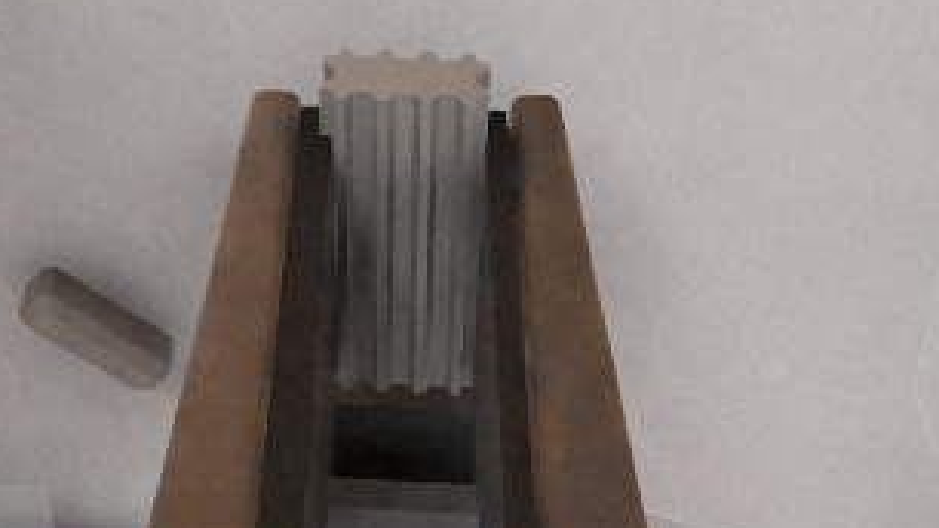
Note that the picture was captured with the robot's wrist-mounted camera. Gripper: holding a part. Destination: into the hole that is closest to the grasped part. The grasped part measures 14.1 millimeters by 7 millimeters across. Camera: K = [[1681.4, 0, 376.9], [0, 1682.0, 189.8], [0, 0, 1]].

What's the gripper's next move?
Swing the part's rear end 4 deg away from the camera, pivoting on its leading end. Shift the part 3.4 mm toward the camera. Then slide it straight in.
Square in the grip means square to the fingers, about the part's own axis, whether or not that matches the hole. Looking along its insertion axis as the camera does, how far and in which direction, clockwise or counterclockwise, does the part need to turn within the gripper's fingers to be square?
It needs to turn 3° counterclockwise in the fingers.
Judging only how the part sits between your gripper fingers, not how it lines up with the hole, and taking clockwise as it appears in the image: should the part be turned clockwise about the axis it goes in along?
No
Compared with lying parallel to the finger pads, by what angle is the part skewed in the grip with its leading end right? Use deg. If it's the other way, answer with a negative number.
0
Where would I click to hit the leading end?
(401, 365)
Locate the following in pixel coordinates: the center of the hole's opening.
(401, 443)
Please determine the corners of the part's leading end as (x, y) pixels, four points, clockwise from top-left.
(332, 335), (474, 343), (472, 396), (326, 388)
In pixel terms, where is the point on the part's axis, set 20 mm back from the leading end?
(403, 216)
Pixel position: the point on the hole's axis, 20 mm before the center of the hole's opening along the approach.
(401, 290)
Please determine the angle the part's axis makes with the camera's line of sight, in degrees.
42
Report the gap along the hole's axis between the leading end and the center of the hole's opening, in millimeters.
7.3
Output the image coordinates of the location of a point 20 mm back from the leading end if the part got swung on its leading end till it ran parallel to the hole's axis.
(400, 205)
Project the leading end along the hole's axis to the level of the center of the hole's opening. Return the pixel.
(401, 418)
